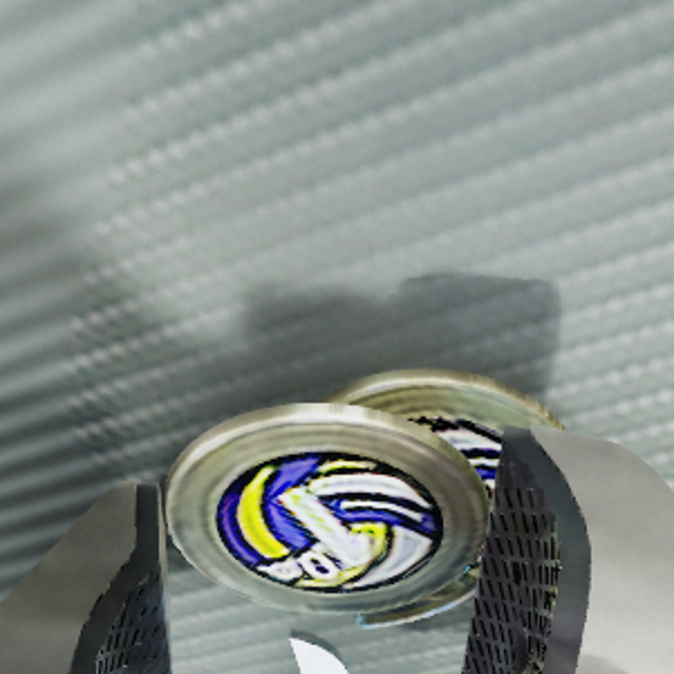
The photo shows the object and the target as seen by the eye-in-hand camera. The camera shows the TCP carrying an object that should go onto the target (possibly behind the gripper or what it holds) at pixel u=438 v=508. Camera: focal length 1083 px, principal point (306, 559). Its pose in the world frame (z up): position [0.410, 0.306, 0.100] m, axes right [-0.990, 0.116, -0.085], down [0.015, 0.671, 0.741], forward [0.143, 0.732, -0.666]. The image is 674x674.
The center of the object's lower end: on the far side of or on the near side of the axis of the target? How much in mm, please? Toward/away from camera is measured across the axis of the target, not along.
1.9 mm to the near side
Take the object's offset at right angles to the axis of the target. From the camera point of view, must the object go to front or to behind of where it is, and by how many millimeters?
To behind, 1.9 mm
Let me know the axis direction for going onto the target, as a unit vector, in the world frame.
[0.00, 0.00, -1.00]
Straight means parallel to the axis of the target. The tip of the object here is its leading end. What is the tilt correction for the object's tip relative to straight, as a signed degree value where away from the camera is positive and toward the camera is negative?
+6°
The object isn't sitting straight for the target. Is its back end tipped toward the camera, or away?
Away
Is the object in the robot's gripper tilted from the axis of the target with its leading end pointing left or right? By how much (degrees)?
1 deg left
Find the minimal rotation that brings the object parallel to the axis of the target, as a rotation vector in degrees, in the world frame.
[6, 1, 0]
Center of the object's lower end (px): (336, 523)
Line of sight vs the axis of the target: 45 deg
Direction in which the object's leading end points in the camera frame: [0.06, -0.81, 0.58]
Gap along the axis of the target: 5.4 mm
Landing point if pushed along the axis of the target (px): (339, 493)
